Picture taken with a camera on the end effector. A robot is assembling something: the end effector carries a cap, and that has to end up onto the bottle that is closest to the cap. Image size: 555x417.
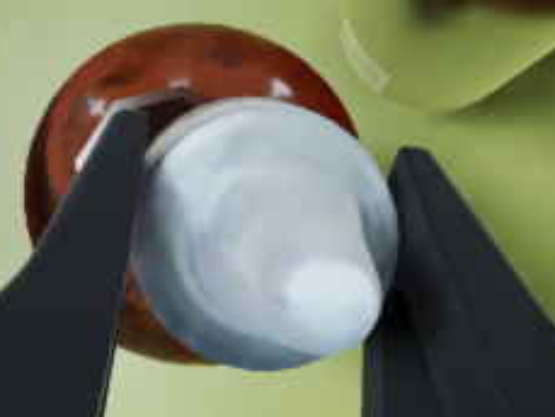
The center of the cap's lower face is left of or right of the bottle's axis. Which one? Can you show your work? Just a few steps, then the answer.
Leading end at x=246, y=219, bottle at x=167, y=177
Gap along the axis ≈ 6.3 mm
Pushed straight on, it lands at x=250, y=221
Its miss has a component of 82.4 px right
Scale that way ≈ 8.39 px/mm
Offset = 82.4 / 8.39 = 9.8 mm
Answer: right
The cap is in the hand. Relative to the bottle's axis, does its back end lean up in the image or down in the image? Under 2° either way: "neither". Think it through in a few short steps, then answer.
Leading end at x=246, y=219
50 mm back along its center line: x=316, y=291
If it were straight, that would be at x=205, y=190
The difference has a component of 101.1 px down in the image
At about 13.34 px/mm, that's 101.1 / 13.34 = 7.6 mm
Its back end leans asin(7.6 / 50) = 9° that way, so its leading end points up in the image
Answer: down
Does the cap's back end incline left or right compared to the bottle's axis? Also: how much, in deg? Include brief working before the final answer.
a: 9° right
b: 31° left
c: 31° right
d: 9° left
Leading end at x=246, y=219
50 mm back along its center line: x=316, y=291
If it were straight, that would be at x=205, y=190
The difference has a component of 110.2 px right
At about 13.36 px/mm, that's 110.2 / 13.36 = 8.2 mm
Its back end leans asin(8.2 / 50) = 9° that way, so its leading end points left
Answer: a
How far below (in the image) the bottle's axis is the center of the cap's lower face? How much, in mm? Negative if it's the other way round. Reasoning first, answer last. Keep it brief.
Leading end at x=246, y=219, bottle at x=167, y=177
Gap along the axis ≈ 6.3 mm
Pushed straight on, it lands at x=250, y=221
Its miss has a component of 44.6 px down in the image
Scale that way ≈ 8.4 px/mm
Offset = 44.6 / 8.4 = 5.3 mm
Answer: 5.3
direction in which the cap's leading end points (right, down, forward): [-0.10, 0.00, 0.99]
